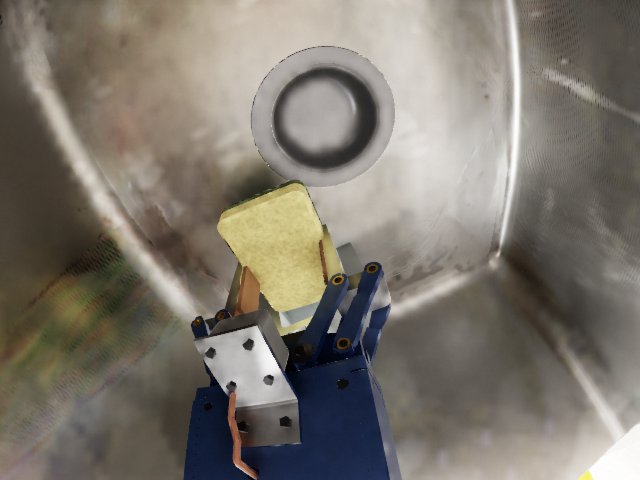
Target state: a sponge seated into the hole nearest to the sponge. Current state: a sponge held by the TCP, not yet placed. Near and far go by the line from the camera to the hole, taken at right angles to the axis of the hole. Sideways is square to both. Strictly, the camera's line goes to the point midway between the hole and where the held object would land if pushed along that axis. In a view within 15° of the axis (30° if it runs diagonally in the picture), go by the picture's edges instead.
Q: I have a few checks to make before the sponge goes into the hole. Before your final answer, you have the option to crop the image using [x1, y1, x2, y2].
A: [200, 160, 420, 380]
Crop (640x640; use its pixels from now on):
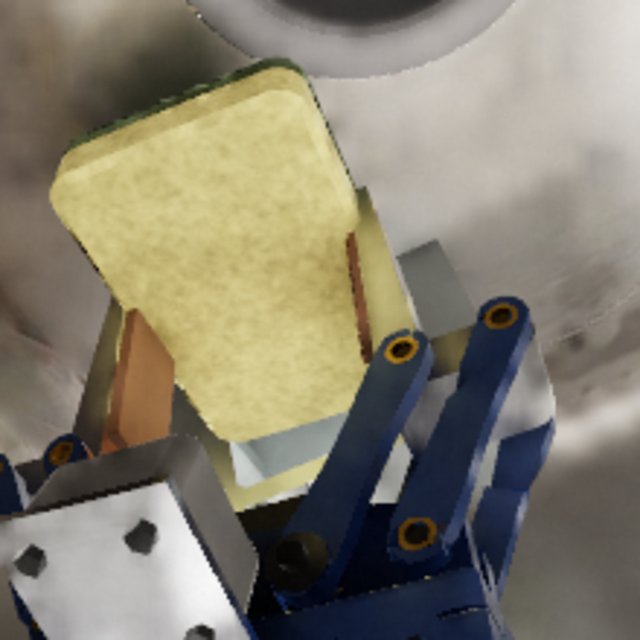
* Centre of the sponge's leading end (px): (323, 394)
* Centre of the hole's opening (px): (334, 416)
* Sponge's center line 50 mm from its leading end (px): (249, 267)
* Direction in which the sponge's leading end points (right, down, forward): [0.34, 0.74, 0.57]
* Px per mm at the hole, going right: 3.6
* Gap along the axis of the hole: 3 mm
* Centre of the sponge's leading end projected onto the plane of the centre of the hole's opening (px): (327, 401)
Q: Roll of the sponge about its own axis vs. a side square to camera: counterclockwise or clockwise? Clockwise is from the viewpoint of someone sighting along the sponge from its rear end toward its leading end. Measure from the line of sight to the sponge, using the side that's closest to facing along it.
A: Clockwise
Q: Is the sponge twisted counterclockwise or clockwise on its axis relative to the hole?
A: Clockwise
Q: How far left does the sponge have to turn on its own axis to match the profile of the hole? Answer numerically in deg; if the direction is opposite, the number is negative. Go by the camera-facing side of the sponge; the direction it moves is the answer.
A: -7.9
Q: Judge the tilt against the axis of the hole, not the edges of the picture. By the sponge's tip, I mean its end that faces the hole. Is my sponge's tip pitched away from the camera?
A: No.
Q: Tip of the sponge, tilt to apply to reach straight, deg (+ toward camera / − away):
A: -3.5°
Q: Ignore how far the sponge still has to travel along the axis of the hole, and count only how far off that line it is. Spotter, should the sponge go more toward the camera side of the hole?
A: Yes
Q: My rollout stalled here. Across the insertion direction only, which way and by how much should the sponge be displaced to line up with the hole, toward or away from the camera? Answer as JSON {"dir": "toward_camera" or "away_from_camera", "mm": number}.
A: {"dir": "toward_camera", "mm": 6}
